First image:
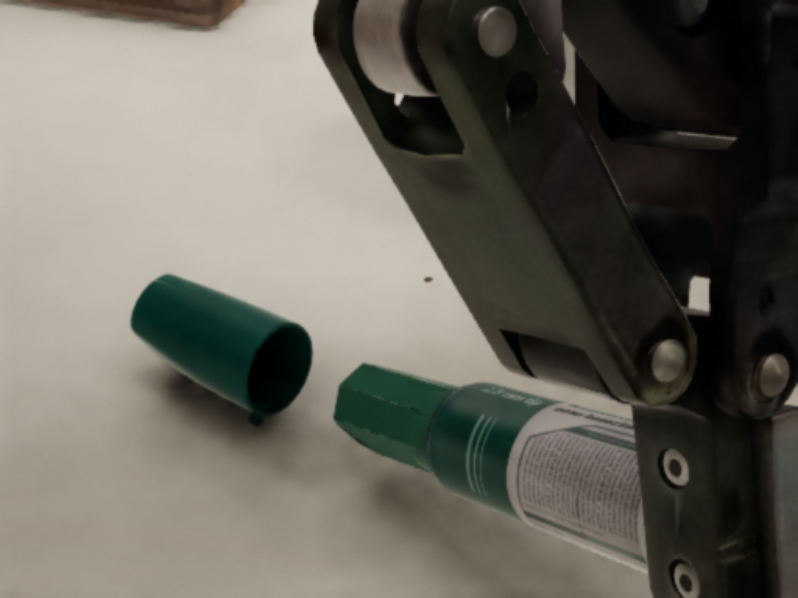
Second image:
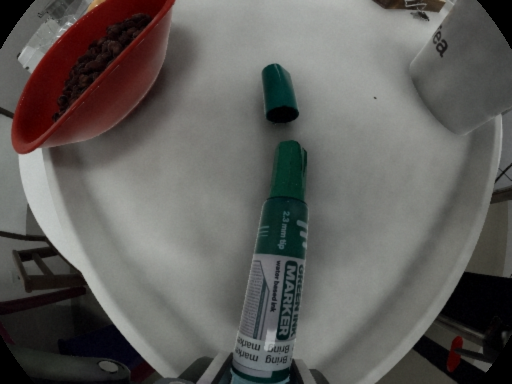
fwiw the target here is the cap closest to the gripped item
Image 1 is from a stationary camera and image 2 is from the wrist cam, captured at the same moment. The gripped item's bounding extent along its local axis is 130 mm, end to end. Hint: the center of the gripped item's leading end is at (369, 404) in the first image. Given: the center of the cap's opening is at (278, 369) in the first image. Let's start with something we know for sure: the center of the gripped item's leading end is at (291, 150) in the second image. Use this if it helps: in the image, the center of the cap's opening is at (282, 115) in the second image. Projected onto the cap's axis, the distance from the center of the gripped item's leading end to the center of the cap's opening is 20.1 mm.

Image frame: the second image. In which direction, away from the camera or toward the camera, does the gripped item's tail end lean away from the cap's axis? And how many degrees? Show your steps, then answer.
If it were straight, the gripped item would be seen about 69° from end-on
It's seen about 54° from end-on
Its tail end leans 69 - 54 = 15° toward the camera, so its leading end points away from the camera
Final answer: 15 degrees toward
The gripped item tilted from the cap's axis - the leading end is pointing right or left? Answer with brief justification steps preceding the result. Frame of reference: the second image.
Leading end at (291, 150)
50 mm back along its center line: (279, 255)
If it were straight, that would be at (300, 255)
The difference has a component of 19.5 px left
At about 2.36 px/mm, that's 19.5 / 2.36 = 8.3 mm
Its tail end leans asin(8.3 / 50) = 10° that way, so its leading end points right
Final answer: Right
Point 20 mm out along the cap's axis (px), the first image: (359, 408)
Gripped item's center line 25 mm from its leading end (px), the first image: (455, 432)
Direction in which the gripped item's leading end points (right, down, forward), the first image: [-0.59, -0.15, 0.79]
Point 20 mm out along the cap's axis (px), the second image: (286, 150)
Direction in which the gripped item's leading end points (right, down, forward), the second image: [0.16, -0.91, 0.39]
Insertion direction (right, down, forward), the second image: [-0.06, -0.98, 0.18]
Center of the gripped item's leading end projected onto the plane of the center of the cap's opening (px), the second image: (286, 115)
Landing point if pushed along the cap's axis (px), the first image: (288, 365)
